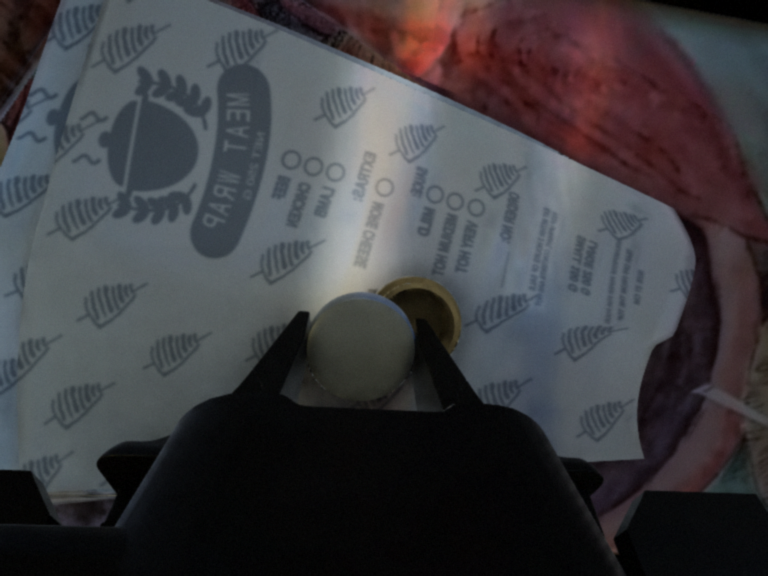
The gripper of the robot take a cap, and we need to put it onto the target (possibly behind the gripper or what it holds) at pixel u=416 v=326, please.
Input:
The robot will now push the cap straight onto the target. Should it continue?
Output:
No. Tilt the cap's tail end 11° up in the image, pivoting on its leading end. Move the cap 21.1 mm right and 5.4 mm up in the image. Then guide it straight on.
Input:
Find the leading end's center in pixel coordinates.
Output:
(361, 343)
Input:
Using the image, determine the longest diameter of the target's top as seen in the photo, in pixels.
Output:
88
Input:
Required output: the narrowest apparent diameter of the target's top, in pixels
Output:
86
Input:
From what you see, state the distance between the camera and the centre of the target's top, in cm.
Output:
16.4 cm
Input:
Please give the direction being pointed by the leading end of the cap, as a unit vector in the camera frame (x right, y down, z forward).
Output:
[-0.06, -0.23, 0.97]
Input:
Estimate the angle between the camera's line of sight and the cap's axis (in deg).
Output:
20
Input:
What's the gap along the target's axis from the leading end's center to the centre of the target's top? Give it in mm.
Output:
Can't tell exactly from nearly end-on: probably 0 to 14 mm. A look from the side would help.
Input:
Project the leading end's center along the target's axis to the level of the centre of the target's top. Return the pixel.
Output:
(361, 340)
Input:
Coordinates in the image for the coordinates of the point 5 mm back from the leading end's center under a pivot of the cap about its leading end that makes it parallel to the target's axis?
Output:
(360, 345)
